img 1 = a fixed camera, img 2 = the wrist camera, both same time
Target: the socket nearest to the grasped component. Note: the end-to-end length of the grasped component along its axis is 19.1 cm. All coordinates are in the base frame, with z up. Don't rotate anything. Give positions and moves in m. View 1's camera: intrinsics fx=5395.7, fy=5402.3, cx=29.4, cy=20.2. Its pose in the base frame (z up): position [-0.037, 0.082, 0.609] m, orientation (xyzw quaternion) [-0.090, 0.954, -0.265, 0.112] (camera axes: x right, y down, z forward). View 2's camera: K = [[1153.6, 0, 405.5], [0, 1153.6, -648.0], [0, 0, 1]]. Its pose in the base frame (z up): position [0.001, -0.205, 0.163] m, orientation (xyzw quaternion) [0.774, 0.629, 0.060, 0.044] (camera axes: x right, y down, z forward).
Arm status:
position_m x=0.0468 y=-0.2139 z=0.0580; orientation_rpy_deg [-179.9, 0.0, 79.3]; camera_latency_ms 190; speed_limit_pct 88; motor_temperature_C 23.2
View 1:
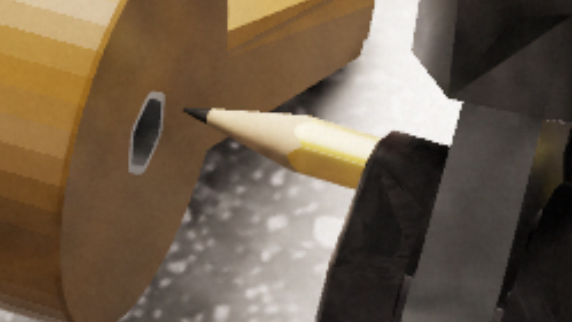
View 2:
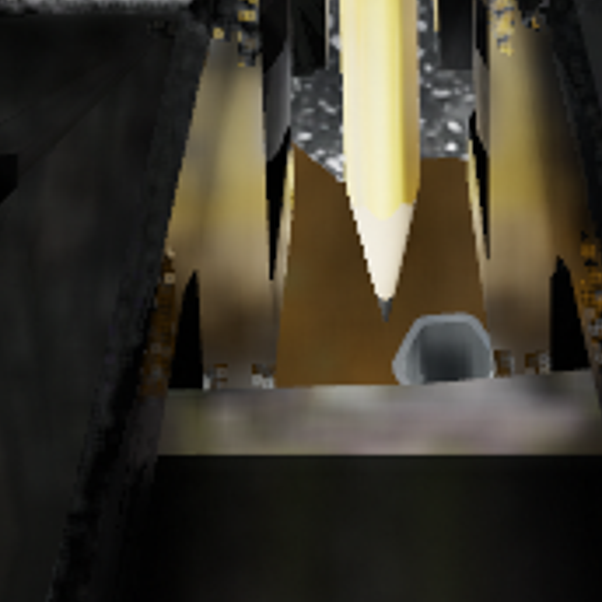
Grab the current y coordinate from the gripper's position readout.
-0.2139

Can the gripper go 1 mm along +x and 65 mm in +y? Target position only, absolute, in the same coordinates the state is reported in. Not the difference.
x=0.0478 y=-0.1489 z=0.0580

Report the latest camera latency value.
190 ms
